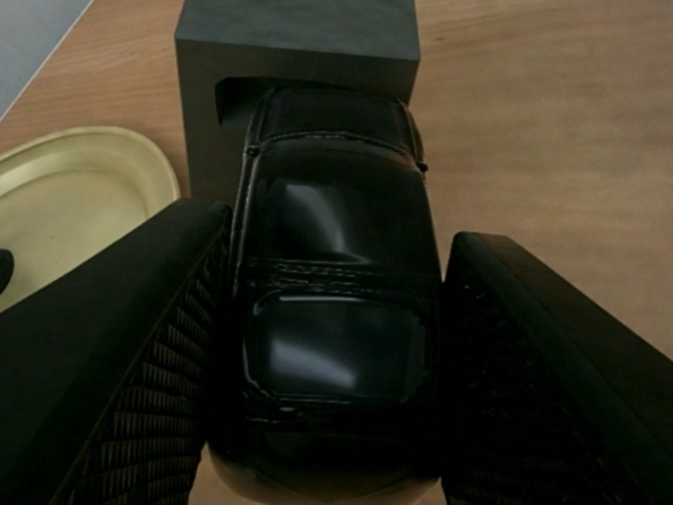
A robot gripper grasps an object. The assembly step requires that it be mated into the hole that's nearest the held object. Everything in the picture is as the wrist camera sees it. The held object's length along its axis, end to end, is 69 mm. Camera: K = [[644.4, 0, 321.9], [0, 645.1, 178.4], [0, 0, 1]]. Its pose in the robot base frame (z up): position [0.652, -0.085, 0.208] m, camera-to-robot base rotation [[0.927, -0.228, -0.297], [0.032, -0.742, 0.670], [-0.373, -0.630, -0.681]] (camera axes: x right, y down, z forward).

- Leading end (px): (334, 101)
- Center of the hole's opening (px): (290, 106)
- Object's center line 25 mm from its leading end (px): (332, 199)
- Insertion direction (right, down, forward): [0.03, -0.74, 0.67]
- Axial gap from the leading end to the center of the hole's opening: 5 mm
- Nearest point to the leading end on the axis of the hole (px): (288, 123)
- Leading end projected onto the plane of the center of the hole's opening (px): (334, 84)
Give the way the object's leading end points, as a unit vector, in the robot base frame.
[-0.04, 1.00, -0.09]
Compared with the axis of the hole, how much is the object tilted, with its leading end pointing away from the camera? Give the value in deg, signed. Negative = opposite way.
5.4
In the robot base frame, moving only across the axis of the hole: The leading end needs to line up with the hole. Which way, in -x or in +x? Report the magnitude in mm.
10 mm -x
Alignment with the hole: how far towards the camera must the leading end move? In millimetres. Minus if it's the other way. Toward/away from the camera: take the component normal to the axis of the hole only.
-6
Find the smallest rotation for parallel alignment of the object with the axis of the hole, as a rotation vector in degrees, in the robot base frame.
[5, 0, -2]
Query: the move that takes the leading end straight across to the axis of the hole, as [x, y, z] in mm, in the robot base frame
[-9.9, 0.0, -2.0]
